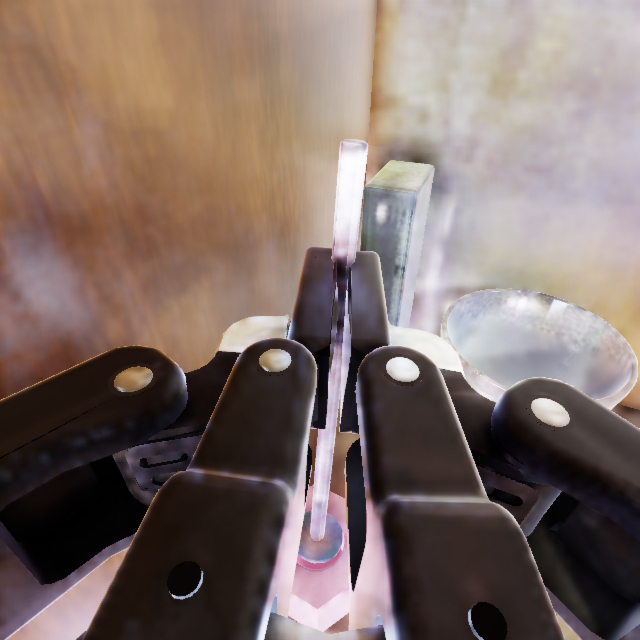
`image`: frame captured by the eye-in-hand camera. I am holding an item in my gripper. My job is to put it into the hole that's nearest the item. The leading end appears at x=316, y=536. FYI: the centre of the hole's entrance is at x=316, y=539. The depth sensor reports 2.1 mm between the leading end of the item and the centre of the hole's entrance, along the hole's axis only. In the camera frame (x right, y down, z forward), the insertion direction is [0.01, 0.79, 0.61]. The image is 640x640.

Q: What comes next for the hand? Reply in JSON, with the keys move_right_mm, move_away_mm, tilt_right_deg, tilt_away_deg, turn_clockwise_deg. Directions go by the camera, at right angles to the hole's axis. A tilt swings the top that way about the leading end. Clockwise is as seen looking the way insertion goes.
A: {"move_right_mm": -0.3, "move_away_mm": 0.1, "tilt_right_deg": -4, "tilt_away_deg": -4, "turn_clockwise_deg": 0}
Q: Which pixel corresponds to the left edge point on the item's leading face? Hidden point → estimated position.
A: x=291, y=537
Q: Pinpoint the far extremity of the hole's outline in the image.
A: x=315, y=511
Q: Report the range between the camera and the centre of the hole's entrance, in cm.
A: 17.1 cm
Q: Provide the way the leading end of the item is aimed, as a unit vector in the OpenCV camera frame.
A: [-0.05, 0.83, 0.55]
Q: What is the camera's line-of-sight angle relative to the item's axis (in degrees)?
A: 29°
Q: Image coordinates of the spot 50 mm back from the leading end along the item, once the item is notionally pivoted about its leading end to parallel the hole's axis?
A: x=314, y=458
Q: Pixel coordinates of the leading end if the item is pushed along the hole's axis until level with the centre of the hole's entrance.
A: x=316, y=539
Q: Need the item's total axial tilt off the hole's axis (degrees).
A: 6°
